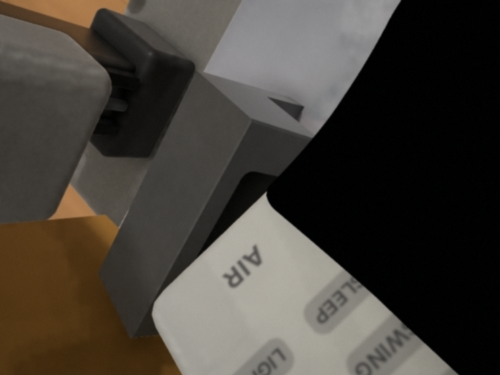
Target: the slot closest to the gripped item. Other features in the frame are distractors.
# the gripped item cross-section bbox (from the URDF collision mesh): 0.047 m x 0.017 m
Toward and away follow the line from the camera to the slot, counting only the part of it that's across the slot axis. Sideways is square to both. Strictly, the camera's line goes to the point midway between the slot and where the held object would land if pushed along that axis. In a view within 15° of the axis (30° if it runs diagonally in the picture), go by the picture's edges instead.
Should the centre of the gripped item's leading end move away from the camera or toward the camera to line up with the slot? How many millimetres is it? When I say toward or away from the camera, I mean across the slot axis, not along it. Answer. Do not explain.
Away, 32 mm
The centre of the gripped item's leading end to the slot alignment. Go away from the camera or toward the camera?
Away
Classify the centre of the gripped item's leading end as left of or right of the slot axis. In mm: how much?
Left, 1 mm
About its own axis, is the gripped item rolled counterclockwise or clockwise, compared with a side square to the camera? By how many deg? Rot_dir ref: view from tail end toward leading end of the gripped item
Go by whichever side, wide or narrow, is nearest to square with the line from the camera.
Counterclockwise, 8°
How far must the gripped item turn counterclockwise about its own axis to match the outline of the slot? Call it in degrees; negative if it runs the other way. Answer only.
25
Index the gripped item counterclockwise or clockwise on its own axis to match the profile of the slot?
Counterclockwise
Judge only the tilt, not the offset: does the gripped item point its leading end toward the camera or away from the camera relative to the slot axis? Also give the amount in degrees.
0°
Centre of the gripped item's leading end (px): [234, 245]
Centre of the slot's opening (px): [230, 237]
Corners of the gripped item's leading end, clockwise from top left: [145, 301], [289, 163], [314, 195], [186, 318]
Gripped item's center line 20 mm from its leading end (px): [285, 308]
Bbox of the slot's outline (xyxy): [175, 169, 287, 295]
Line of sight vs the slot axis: 54°
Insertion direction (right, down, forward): [-0.53, -0.57, 0.62]
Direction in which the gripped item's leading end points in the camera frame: [-0.54, -0.57, 0.62]
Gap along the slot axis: 26 mm
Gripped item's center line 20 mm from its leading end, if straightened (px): [284, 308]
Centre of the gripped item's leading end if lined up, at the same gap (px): [276, 294]
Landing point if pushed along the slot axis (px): [184, 183]
